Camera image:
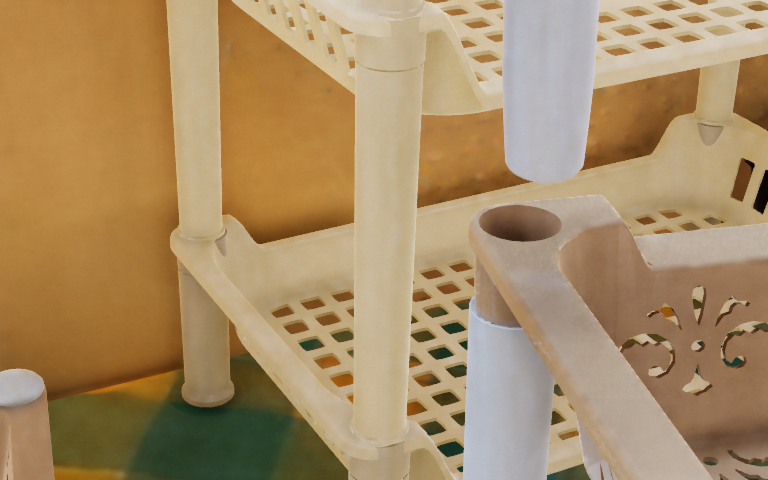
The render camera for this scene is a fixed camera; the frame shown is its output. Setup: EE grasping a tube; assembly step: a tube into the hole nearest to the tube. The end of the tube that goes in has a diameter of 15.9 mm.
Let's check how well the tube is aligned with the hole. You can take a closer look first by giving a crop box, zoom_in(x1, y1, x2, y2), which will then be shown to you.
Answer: zoom_in(368, 0, 768, 400)
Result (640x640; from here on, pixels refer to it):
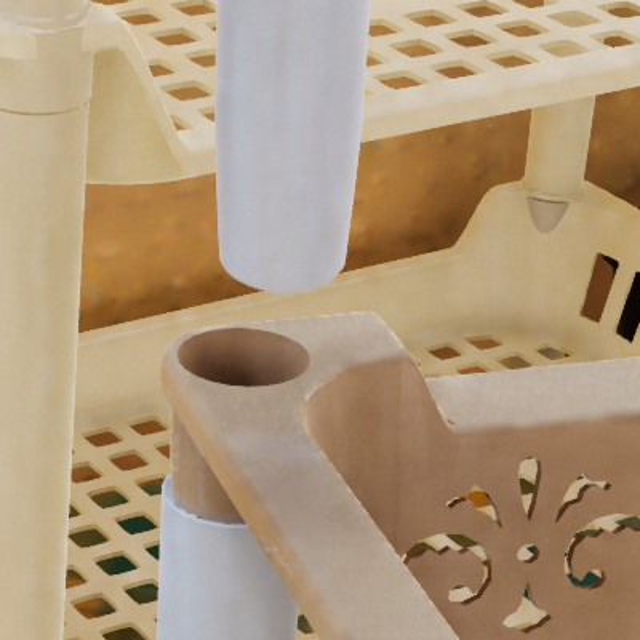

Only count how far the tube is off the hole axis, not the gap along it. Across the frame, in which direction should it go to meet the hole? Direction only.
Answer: left

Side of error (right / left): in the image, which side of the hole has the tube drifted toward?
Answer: Right

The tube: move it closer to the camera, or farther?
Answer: Closer

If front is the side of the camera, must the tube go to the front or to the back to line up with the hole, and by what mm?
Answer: To the front, 0.9 mm.

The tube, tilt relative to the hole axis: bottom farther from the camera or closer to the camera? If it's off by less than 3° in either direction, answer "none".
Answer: Farther

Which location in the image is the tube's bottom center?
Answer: [282, 258]

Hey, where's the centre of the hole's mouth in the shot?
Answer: [243, 357]

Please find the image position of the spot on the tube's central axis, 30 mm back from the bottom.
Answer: [291, 37]

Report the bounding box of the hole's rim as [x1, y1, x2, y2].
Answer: [176, 328, 310, 387]

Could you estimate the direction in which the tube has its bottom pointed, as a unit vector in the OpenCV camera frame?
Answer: [0.03, 0.80, 0.60]

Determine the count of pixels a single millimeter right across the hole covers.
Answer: 8.2

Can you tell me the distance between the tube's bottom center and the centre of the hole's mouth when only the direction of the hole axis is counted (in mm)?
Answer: 13.2 mm

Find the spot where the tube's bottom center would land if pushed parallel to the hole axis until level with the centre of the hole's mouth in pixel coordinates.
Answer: [275, 356]

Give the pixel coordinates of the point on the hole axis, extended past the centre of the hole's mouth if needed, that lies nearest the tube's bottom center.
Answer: [250, 259]

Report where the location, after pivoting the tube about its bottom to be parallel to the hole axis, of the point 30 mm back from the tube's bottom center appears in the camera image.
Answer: [299, 18]
